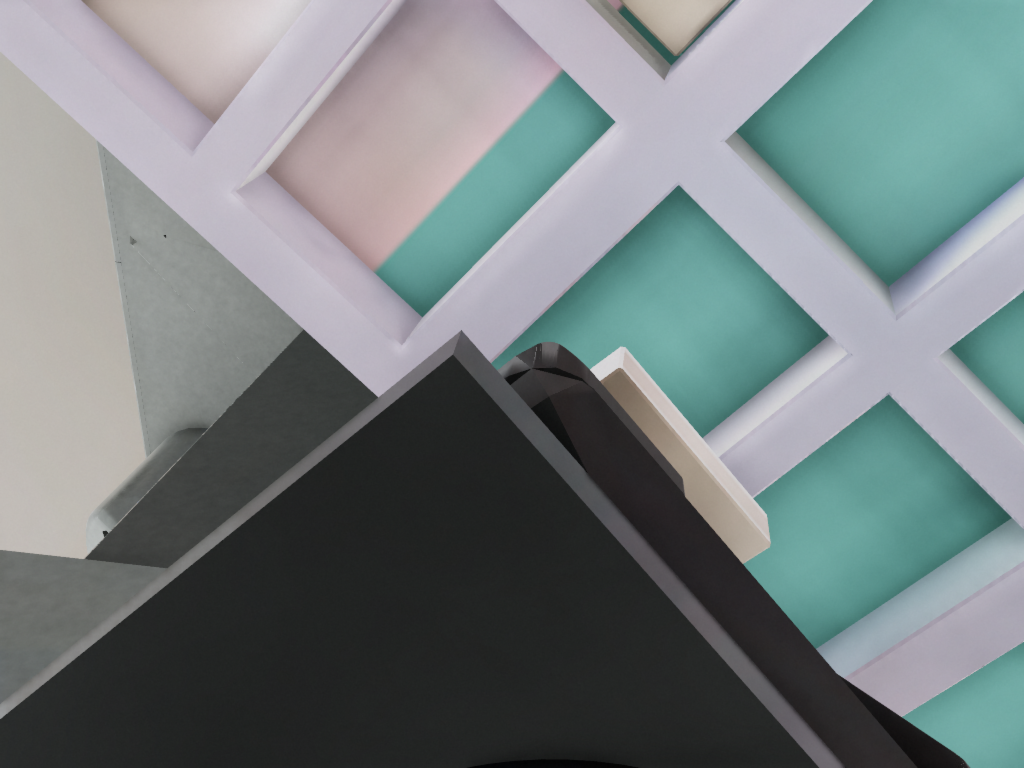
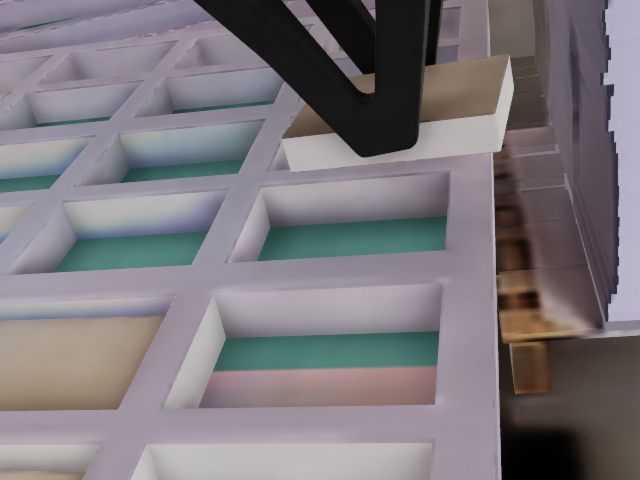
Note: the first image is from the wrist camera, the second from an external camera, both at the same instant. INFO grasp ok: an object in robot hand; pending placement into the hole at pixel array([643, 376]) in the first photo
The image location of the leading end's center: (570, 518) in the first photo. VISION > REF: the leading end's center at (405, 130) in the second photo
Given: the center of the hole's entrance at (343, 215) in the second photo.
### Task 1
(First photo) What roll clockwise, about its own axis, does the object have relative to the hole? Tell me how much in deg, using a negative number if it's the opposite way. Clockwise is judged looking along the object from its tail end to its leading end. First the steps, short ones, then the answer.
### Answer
Across its leading end, its midline runs from (497, 436) to (640, 597)
Matched to the hole, that would run from (488, 444) to (650, 590)
So it's rolled about 6° clockwise
Final answer: 6
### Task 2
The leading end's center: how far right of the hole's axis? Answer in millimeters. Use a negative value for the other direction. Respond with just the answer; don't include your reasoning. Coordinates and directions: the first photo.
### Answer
-5.6
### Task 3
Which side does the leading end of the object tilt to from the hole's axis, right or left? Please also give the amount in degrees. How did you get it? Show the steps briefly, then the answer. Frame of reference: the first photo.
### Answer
Leading end at (570, 518)
10 mm back along its center line: (565, 548)
If it were straight, that would be at (560, 550)
The difference has a component of 3.4 px right
At about 6.33 px/mm, that's 3.4 / 6.33 = 0.5 mm
Its tail end leans asin(0.5 / 10) = 3° that way, so its leading end points left
Final answer: left, 3 degrees
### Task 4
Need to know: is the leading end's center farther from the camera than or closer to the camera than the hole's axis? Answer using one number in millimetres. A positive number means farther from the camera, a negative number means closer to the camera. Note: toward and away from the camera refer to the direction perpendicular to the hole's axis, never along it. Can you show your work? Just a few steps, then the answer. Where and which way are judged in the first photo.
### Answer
The first photo: leading end at (570, 518), hole at (643, 376)
The second photo: leading end at (405, 130), hole at (343, 215)
Let g be the gap along the axis, d the offset away from the first photo's camera, and s the offset to the right in the first photo
s ≈ -5.6 mm
In the first photo it looks 25.8 mm out along the axis: 0.42 g + 0.91 d + 0.03 s = 25.8
In the second photo it looks 18.7 mm out along the axis: 0.87 g + 0.15 d + 0.47 s = 18.7
Solving: g = 21.3 mm, d = 18.7 mm
Final answer: 18.7
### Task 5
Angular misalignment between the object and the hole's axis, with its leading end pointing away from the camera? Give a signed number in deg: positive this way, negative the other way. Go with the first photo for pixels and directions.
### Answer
3
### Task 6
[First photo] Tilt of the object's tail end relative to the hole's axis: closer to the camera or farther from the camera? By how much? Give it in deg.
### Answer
closer, 3 degrees
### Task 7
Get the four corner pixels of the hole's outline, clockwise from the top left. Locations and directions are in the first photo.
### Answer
(454, 396), (678, 183), (850, 354), (613, 542)
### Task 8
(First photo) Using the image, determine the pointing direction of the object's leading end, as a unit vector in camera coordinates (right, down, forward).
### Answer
[0.13, -0.37, 0.92]
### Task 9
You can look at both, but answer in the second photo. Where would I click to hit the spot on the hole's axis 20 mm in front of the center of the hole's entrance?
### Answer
(331, 149)
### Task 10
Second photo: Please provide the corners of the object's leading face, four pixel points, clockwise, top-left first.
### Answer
(329, 112), (514, 89), (501, 152), (290, 173)
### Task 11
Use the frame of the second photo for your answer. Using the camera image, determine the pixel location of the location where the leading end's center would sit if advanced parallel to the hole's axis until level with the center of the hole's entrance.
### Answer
(414, 201)
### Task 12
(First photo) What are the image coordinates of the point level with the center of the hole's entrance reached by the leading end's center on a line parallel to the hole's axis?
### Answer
(588, 458)
